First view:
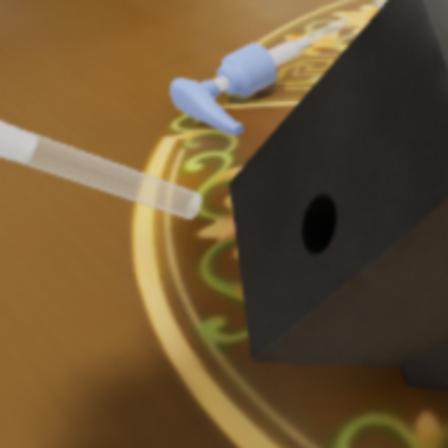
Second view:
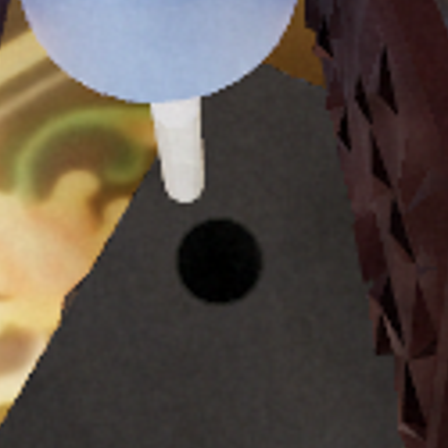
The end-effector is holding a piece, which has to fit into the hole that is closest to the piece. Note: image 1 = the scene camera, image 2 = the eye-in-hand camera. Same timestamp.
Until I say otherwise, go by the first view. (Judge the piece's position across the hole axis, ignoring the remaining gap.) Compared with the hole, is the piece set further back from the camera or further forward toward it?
Further forward
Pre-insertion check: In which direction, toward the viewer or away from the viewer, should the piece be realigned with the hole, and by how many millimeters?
Away from the viewer, 3.3 mm
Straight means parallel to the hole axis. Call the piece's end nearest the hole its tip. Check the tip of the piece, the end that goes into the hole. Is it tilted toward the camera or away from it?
Away from it
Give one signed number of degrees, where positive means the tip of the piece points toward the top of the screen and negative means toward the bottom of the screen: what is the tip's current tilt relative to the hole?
-8
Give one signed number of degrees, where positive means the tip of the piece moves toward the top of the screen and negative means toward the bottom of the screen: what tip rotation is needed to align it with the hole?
8
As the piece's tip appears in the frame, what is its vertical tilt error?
Tip tilted down
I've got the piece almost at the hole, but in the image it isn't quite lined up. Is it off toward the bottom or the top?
bottom
